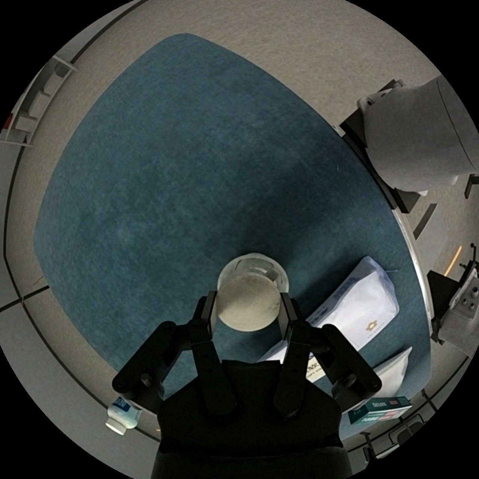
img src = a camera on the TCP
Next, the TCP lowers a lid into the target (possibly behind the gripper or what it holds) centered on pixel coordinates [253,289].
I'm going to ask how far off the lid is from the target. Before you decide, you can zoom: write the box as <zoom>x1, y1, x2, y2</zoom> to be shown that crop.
<zoom>170, 210, 310, 350</zoom>
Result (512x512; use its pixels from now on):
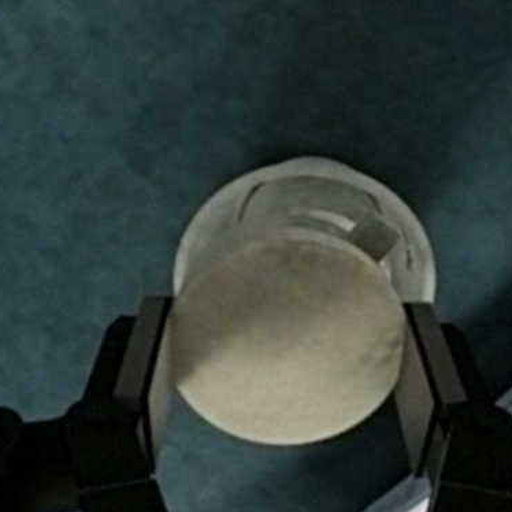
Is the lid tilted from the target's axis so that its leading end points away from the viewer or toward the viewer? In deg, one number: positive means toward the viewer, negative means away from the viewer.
0
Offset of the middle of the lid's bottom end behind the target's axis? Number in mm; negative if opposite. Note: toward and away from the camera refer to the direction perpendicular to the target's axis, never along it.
-3.0
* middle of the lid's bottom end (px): (284, 313)
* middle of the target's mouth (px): (304, 292)
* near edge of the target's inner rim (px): (311, 174)
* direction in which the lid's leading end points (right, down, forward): [0.01, -0.16, 0.99]
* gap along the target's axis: 19.7 mm
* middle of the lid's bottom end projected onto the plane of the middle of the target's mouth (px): (287, 281)
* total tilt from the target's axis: 4°
